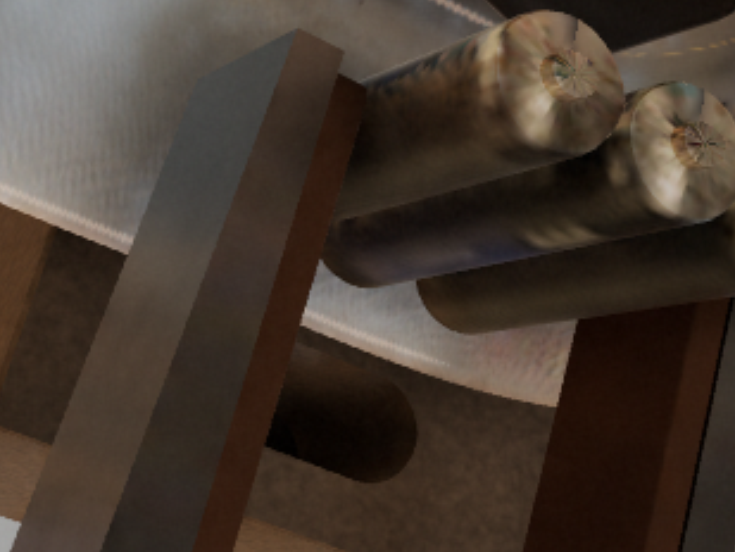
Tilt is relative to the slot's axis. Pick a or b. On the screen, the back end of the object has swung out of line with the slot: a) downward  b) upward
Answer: a

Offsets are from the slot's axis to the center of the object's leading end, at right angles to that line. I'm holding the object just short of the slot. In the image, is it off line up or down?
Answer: up
